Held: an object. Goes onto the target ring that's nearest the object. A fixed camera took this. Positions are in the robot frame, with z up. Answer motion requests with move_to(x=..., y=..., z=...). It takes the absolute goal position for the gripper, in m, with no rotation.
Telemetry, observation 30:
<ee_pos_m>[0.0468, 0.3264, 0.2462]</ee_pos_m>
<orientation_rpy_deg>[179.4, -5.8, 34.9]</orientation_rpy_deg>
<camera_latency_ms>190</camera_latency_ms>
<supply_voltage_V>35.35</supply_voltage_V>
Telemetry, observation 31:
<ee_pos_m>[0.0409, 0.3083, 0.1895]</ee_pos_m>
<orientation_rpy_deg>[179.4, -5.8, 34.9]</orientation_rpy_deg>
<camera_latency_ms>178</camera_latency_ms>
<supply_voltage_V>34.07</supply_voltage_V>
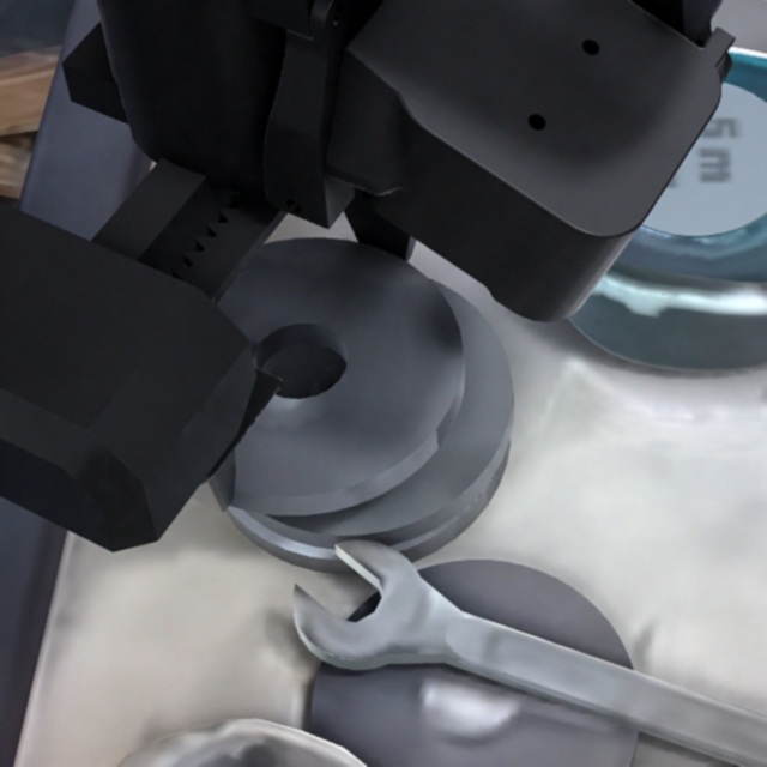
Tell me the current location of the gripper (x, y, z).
[0.0409, 0.3083, 0.1895]
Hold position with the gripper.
move_to(x=0.0409, y=0.3083, z=0.1895)
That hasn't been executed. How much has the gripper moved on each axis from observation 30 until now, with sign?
[-0.0059, -0.0181, -0.0567]
